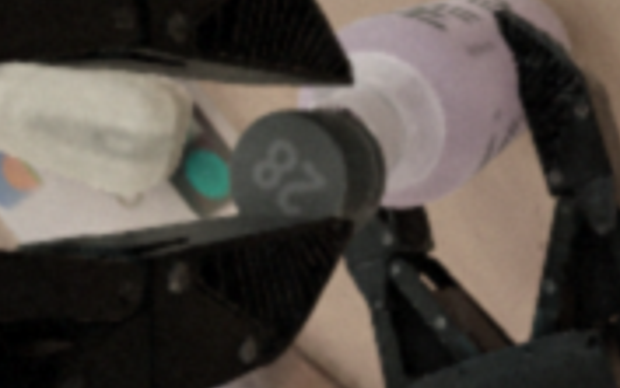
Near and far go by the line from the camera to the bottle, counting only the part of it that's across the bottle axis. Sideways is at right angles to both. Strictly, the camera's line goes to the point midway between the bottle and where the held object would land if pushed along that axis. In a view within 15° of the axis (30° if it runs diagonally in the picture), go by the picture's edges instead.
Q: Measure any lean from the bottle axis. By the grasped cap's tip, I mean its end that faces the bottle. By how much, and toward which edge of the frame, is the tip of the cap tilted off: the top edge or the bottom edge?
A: 14° toward the bottom edge

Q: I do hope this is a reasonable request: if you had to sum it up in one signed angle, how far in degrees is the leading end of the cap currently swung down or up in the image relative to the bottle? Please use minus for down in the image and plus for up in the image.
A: -14°

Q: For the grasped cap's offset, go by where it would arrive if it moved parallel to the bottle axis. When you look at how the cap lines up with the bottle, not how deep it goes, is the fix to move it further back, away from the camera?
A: Yes

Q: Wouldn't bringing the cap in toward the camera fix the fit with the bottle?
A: No
